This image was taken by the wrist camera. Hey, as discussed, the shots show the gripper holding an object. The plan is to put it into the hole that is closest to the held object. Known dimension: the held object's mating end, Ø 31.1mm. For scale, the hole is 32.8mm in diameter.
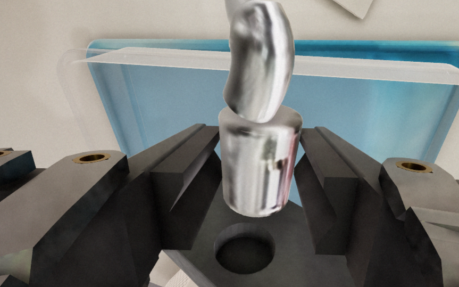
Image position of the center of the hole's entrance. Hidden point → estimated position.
(244, 245)
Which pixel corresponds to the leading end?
(256, 193)
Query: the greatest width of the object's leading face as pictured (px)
65 px
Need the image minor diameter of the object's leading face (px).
44 px
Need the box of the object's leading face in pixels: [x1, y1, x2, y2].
[223, 174, 288, 218]
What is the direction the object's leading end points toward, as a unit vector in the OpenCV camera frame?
[-0.06, 0.82, 0.57]
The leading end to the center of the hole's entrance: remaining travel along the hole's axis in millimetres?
32.3 mm
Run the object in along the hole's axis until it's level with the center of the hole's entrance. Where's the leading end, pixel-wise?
(252, 238)
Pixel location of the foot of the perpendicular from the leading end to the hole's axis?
(246, 201)
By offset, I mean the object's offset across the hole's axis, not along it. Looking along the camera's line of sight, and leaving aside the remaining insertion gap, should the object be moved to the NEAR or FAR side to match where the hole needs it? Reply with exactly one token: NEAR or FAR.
NEAR
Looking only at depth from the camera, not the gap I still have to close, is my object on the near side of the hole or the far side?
It's on the far side.
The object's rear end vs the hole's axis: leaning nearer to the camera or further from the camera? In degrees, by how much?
nearer, 0.5°
